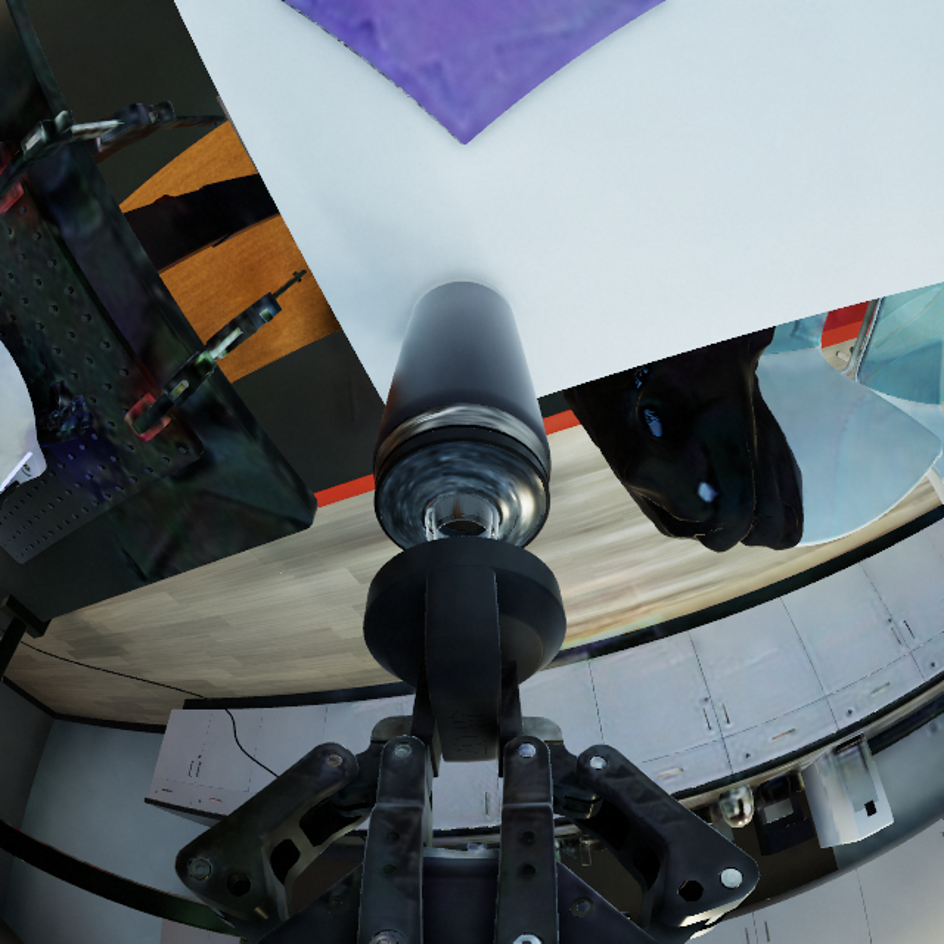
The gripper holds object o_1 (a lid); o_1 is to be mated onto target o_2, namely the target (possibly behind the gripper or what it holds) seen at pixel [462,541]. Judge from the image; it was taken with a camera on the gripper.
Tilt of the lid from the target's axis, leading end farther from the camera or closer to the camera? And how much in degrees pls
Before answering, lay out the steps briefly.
Leading end at (464, 609)
50 mm back along its center line: (468, 723)
If it were straight, that would be at (465, 730)
The difference has a component of 6.1 px closer to the camera
At about 1.0 px/mm, that's 6.1 / 1.0 = 6.1 mm
Its rear end leans asin(6.1 / 50) = 7° that way, so its leading end points farther from the camera
Answer: Farther, 7 degrees
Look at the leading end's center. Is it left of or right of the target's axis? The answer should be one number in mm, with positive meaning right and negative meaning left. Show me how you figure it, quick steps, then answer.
Leading end at (464, 609), target at (462, 541)
Gap along the axis ≈ 24.0 mm
Pushed straight on, it lands at (464, 562)
Its miss has a component of 1.6 px right
Scale that way ≈ 2.42 px/mm
Offset = 1.6 / 2.42 = 0.7 mm
Answer: 0.7
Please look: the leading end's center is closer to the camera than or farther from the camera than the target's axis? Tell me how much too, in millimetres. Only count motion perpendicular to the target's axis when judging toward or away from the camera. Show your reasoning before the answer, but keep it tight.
Leading end at (464, 609), target at (462, 541)
Gap along the axis ≈ 24.0 mm
Pushed straight on, it lands at (464, 562)
Its miss has a component of 21.1 px farther from the camera
Scale that way ≈ 1.59 px/mm
Offset = 21.1 / 1.59 = 13.3 mm
Answer: Farther, 13.3 mm
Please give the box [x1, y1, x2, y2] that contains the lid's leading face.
[367, 535, 560, 663]
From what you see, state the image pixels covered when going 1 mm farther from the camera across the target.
1.7
